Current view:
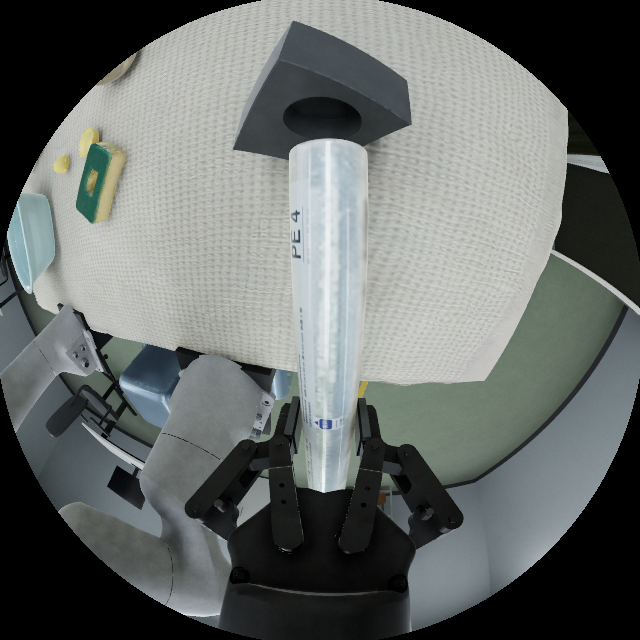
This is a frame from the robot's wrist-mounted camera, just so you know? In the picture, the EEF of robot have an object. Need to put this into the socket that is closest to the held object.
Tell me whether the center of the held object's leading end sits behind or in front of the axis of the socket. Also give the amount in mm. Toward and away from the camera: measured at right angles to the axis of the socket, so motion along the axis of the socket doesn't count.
0.4 mm in front
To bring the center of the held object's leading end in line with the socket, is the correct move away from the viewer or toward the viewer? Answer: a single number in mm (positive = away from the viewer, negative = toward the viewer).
0.4
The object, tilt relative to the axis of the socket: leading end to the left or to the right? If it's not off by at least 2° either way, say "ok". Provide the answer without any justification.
left
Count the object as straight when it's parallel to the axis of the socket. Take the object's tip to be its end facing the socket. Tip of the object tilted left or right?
Left
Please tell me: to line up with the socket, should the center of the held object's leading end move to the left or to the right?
left
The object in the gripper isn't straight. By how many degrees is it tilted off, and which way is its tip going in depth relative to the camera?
9°, tip toward the camera
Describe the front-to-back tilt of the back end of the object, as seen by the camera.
Leaning away from the camera
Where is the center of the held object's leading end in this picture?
[328, 151]
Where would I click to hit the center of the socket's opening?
[322, 121]
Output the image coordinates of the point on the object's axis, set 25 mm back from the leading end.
[328, 198]
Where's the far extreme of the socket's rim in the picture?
[320, 140]
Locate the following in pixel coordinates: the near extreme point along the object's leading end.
[331, 137]
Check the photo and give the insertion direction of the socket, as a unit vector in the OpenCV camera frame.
[0.08, -0.97, -0.22]
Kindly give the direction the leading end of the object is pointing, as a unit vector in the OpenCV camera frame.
[-0.01, -0.93, -0.37]
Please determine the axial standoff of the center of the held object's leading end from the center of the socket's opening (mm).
20.7
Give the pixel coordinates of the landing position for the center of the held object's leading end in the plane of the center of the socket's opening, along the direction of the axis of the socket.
[331, 121]
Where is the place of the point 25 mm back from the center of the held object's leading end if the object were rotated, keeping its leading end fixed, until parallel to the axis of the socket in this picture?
[324, 196]
